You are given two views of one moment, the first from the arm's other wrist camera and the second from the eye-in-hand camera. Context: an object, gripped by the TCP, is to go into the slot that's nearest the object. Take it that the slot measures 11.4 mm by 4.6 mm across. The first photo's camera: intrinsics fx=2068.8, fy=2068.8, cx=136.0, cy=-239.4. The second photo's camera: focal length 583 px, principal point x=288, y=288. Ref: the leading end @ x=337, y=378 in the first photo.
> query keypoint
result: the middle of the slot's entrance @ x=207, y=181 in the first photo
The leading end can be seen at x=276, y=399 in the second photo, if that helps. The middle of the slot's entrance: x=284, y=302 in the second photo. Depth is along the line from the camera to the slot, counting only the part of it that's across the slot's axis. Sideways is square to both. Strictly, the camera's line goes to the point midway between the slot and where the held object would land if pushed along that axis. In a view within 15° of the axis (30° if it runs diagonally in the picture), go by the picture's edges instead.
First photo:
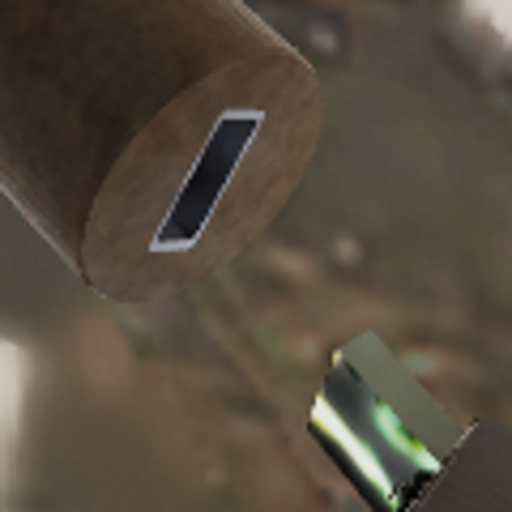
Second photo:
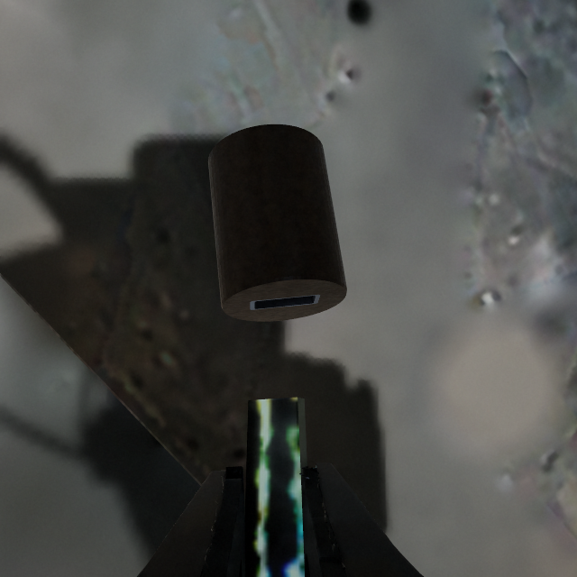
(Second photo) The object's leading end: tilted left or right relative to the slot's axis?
right
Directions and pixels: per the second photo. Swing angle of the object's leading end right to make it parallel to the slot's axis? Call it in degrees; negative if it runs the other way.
-6.5
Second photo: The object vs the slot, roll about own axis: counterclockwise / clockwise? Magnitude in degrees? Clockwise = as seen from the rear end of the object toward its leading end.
counterclockwise, 25.9°
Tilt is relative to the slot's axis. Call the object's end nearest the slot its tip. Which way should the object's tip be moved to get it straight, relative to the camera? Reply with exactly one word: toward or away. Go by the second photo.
away
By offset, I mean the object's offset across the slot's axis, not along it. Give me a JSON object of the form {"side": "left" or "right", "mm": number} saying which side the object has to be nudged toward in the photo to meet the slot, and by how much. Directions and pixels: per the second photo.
{"side": "right", "mm": 4}
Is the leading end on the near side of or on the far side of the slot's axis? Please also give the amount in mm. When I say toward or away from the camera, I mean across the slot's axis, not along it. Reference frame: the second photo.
0 mm
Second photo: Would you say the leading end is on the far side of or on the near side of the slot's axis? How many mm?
0 mm
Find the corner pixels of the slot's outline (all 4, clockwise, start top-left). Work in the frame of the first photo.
x=221, y=119, x=259, y=119, x=193, y=240, x=154, y=242
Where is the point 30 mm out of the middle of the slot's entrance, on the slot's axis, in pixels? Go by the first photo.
x=485, y=457
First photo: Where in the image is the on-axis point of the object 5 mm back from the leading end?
x=383, y=432
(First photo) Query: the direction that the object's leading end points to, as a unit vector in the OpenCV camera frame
[-0.59, -0.58, 0.56]
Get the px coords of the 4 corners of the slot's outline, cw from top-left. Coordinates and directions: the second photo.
x=254, y=301, x=315, y=295, x=313, y=303, x=254, y=309
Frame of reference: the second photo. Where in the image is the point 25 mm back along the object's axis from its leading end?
x=277, y=553
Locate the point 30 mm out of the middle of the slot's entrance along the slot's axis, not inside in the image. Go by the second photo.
x=306, y=468
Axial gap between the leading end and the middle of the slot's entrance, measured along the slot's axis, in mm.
18 mm
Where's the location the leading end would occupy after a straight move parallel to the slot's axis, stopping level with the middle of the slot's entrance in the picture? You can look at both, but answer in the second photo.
x=265, y=304
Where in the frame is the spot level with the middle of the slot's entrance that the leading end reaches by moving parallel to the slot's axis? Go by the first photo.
x=183, y=220
